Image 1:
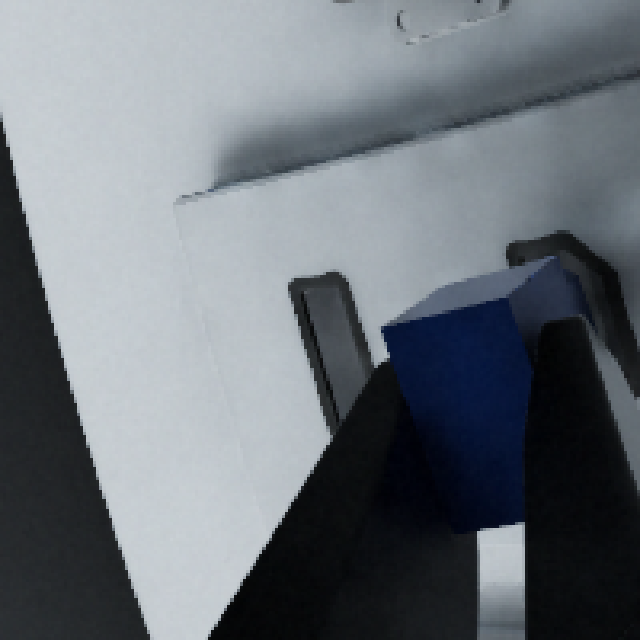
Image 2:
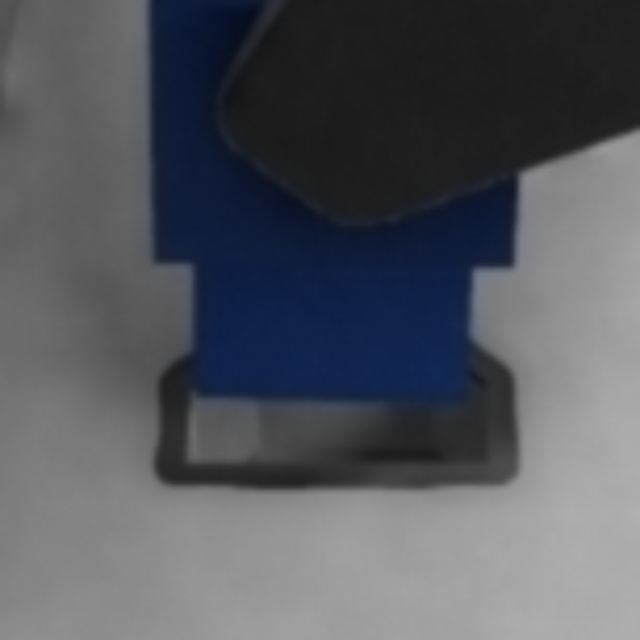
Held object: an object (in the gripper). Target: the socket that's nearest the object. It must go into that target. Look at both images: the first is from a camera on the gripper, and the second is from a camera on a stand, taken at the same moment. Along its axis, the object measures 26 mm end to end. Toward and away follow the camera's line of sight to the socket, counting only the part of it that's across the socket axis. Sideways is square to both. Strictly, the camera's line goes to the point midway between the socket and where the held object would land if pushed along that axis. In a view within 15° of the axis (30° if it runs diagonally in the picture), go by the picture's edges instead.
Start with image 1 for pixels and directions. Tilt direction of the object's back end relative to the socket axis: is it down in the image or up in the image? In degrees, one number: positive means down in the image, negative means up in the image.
7
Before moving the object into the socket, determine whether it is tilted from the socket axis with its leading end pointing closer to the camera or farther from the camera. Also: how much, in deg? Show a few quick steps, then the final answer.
Leading end at (560, 338)
20 mm back along its center line: (502, 398)
If it were straight, that would be at (438, 397)
The difference has a component of 47.9 px closer to the camera
At about 7.7 px/mm, that's 47.9 / 7.7 = 6.2 mm
Its back end leans asin(6.2 / 20) = 18° that way, so its leading end points farther from the camera
So: 18° farther
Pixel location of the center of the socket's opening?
(578, 332)
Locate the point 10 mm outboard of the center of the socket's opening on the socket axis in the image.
(522, 360)
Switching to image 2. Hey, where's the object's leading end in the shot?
(330, 366)
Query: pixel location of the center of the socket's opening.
(337, 399)
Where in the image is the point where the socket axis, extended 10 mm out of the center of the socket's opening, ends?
(329, 293)
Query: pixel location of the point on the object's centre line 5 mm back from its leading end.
(331, 295)
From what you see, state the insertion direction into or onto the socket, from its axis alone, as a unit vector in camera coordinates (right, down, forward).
[0.13, 0.66, 0.74]
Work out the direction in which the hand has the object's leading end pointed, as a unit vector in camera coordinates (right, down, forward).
[0.04, 0.87, 0.49]
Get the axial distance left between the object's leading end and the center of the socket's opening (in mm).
3.2
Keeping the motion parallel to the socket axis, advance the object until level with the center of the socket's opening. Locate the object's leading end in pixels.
(332, 399)
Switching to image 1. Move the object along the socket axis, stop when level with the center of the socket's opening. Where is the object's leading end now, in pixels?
(577, 330)
